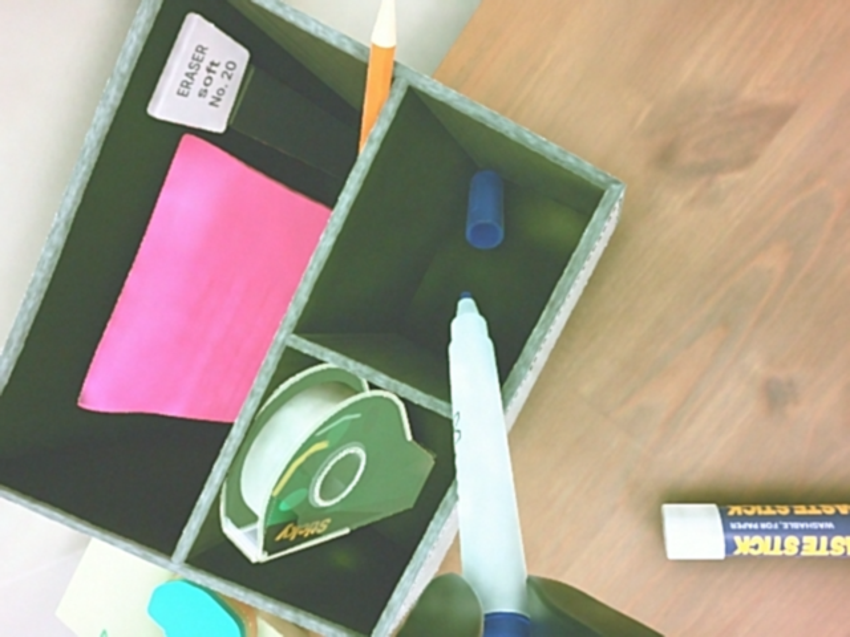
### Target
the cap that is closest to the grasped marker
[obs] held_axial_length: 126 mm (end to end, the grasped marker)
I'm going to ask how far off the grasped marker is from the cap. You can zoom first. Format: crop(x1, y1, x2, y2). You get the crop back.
crop(400, 190, 580, 370)
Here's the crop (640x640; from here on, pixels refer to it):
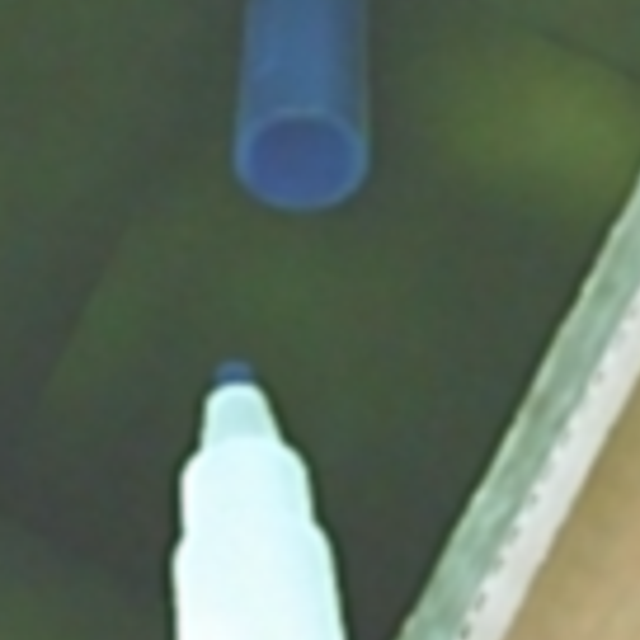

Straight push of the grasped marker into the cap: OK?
Not yet. Tilt the grasped marker's back end 6 degrees left and 9 degrees farther from the camera, pivoting on its leading end. Shift the grasped marker 6.0 mm right. Then guide it straight in.
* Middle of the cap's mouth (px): (300, 160)
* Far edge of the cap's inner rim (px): (298, 201)
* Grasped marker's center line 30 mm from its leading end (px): (252, 568)
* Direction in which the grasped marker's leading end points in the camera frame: [-0.01, -0.64, 0.77]
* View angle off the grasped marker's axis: 38 degrees
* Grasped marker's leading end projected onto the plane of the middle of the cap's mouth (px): (247, 161)
